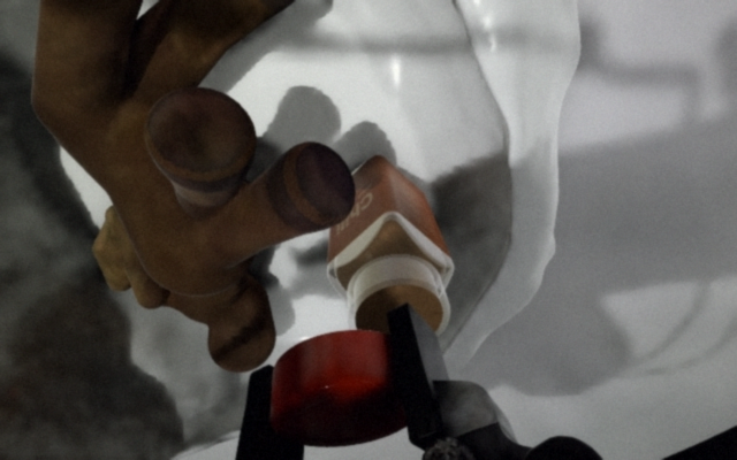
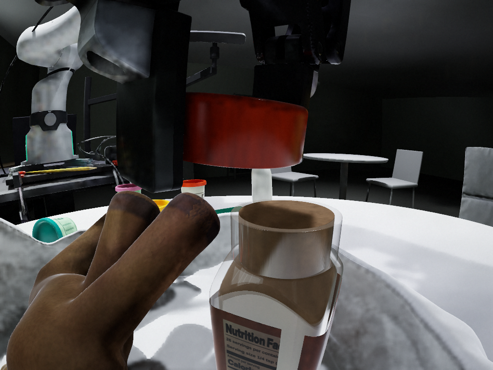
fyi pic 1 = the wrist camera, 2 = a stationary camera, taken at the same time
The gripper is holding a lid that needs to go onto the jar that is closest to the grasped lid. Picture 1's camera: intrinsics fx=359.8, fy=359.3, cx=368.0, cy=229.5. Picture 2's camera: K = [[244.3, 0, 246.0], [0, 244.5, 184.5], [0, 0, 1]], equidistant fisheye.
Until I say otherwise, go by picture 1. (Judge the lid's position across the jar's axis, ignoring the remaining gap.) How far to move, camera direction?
1.8 mm away from the camera.
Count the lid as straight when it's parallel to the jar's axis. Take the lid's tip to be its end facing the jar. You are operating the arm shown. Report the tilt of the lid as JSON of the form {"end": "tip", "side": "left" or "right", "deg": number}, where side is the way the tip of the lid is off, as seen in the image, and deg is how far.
{"end": "tip", "side": "left", "deg": 4}
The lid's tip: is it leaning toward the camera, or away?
toward
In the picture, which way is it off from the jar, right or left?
left
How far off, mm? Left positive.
19.7 mm
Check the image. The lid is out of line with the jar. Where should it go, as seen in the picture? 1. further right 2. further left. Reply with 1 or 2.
1
